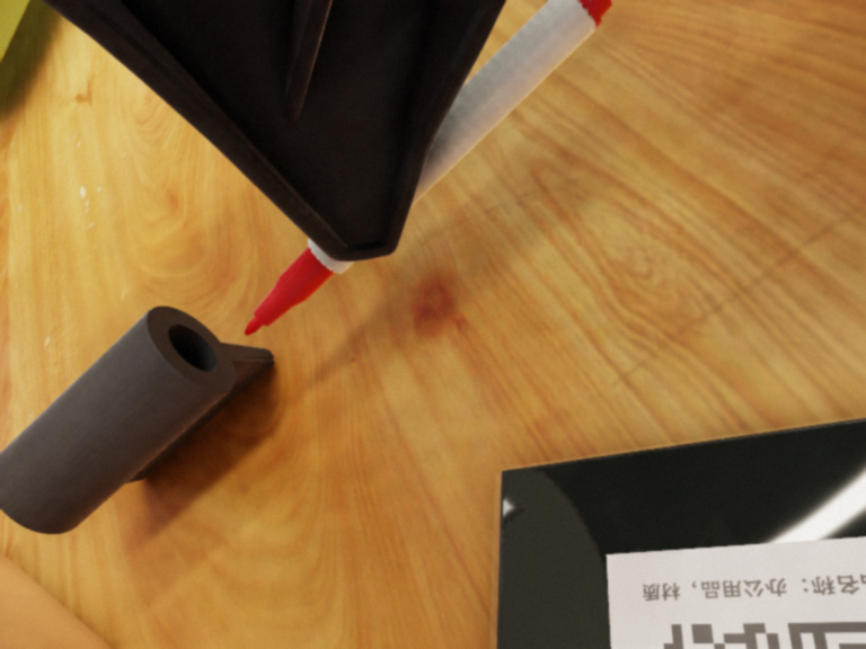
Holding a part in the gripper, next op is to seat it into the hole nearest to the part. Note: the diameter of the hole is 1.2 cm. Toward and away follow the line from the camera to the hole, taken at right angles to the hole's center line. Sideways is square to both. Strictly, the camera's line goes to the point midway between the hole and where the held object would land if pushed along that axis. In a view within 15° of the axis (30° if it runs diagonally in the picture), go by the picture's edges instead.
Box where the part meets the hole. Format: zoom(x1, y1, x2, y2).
zoom(110, 190, 350, 430)
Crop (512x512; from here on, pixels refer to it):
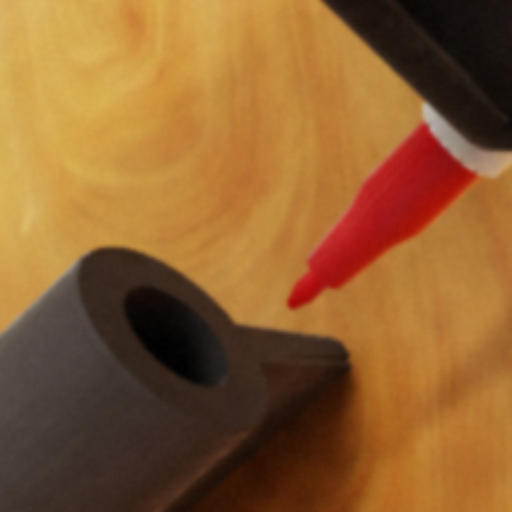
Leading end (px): (290, 306)
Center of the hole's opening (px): (177, 336)
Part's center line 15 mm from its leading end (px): (393, 205)
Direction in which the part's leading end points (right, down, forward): [-0.72, 0.65, 0.22]
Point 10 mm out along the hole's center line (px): (251, 268)
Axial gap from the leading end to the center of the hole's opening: 6.1 mm
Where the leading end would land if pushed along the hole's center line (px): (247, 344)
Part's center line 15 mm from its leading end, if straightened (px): (397, 208)

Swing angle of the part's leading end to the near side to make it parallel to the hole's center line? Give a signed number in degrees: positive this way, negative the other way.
1

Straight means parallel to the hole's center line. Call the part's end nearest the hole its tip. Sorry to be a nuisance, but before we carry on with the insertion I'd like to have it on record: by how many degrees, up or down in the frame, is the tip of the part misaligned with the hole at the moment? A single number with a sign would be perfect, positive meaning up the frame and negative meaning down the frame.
-2°

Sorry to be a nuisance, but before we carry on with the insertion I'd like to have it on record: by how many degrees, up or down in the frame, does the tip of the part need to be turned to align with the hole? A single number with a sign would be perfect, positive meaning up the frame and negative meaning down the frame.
+2°

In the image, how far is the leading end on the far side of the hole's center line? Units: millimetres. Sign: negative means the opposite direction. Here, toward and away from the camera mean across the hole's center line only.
9.1
